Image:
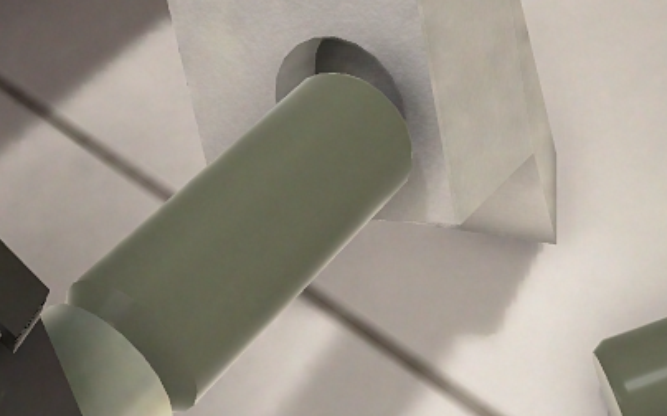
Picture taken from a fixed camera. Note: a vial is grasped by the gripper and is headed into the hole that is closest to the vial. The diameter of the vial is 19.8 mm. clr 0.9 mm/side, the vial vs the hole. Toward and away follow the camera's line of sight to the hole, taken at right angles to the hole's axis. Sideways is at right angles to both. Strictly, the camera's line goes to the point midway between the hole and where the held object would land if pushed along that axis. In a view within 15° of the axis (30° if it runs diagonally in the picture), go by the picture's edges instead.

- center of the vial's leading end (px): [360, 126]
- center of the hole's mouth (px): [339, 108]
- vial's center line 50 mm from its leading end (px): [111, 366]
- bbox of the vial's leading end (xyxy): [304, 67, 418, 183]
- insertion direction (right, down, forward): [0.44, -0.36, 0.82]
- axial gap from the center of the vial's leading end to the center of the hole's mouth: 3.5 mm
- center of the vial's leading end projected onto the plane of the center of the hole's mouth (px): [372, 117]
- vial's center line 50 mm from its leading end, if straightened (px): [130, 296]
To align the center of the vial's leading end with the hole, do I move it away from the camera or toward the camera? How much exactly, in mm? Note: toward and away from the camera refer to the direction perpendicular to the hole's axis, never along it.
away, 3.9 mm
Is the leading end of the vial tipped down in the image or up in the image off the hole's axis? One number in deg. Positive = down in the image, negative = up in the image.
-6
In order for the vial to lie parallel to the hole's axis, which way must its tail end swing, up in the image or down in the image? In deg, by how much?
up, 6°
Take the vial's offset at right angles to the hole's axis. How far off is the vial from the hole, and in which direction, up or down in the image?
3.8 mm down
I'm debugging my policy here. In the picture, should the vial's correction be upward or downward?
Upward
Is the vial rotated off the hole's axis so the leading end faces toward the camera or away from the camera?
toward
